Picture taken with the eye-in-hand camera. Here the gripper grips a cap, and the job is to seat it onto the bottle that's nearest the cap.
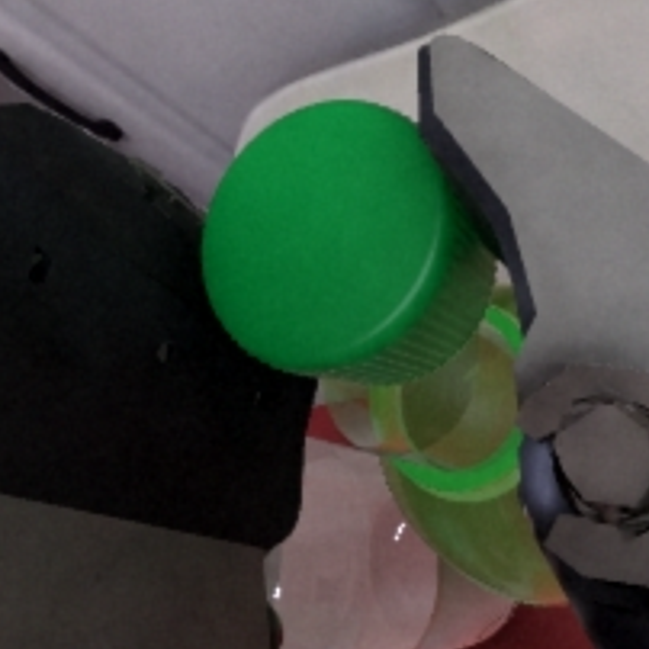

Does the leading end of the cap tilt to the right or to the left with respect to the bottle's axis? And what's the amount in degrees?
6° left
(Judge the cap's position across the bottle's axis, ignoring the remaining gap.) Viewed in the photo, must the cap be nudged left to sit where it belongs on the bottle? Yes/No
Yes
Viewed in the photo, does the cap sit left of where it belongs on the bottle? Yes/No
No
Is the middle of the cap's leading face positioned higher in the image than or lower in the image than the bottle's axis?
higher
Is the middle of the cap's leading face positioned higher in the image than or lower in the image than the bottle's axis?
higher
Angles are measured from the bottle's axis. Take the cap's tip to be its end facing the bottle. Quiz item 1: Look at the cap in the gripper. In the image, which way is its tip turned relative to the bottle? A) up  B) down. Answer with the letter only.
A
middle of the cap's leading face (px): x=383, y=263
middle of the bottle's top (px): x=447, y=386
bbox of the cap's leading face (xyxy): [282, 156, 499, 386]
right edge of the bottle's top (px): x=539, y=375
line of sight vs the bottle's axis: 25°
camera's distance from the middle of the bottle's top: 10.7 cm
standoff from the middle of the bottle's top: 30.4 mm
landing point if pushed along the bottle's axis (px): x=464, y=325
